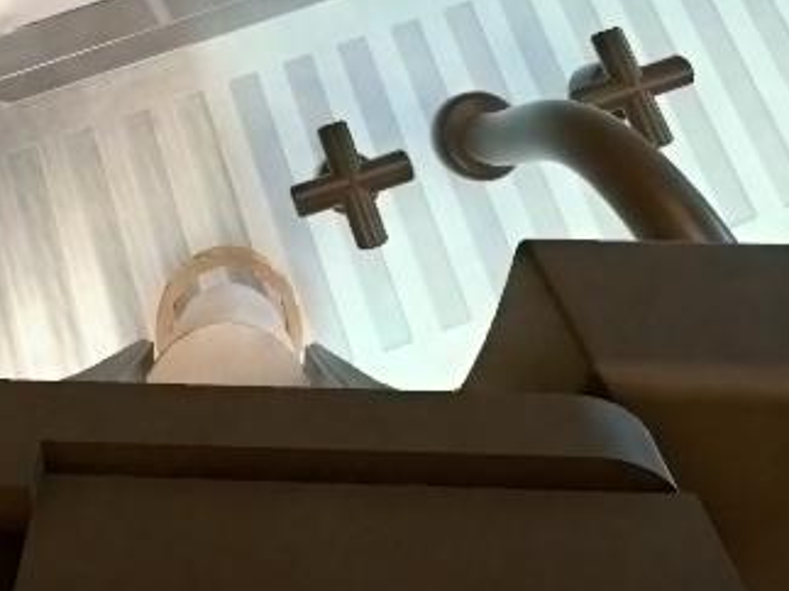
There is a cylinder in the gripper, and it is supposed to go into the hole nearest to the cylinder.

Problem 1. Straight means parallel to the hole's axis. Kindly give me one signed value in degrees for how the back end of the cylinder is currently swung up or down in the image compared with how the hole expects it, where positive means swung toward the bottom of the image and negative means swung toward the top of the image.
-5°

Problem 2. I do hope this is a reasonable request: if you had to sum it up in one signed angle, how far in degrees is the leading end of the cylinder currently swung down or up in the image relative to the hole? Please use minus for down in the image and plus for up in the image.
-5°

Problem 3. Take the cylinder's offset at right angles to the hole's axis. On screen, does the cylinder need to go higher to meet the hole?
Yes

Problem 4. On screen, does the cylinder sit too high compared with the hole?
No

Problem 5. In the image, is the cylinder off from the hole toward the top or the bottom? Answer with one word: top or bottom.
bottom
